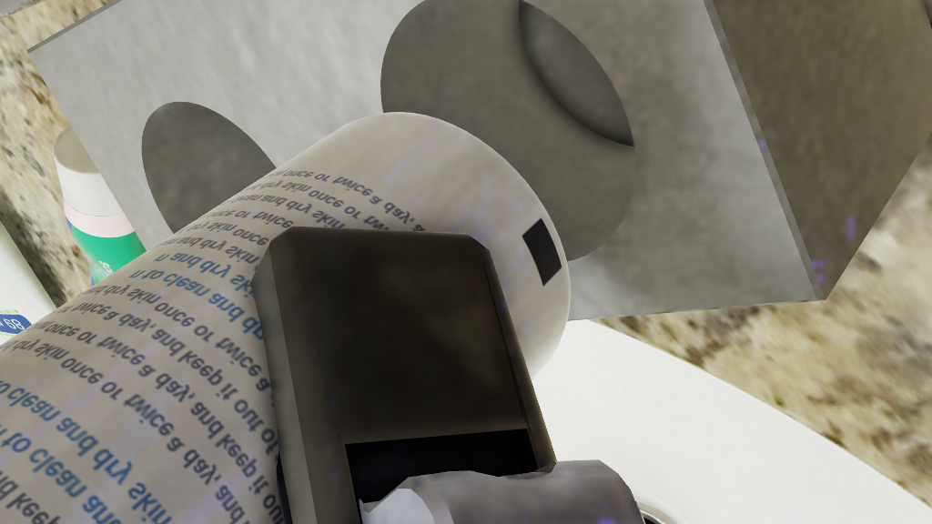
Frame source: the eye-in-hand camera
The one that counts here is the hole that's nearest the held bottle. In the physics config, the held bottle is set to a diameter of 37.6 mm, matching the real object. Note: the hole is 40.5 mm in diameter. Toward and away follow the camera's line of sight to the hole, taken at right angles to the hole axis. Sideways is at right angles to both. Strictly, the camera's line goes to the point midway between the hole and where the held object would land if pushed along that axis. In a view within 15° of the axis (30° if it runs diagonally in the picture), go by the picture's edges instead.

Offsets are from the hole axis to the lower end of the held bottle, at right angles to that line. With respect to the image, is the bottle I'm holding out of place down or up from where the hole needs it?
down
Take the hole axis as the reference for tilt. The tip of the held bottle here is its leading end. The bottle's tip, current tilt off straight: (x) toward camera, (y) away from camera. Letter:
y
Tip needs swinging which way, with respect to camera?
Toward the camera.
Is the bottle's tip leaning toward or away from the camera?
It's leaning away from the camera.
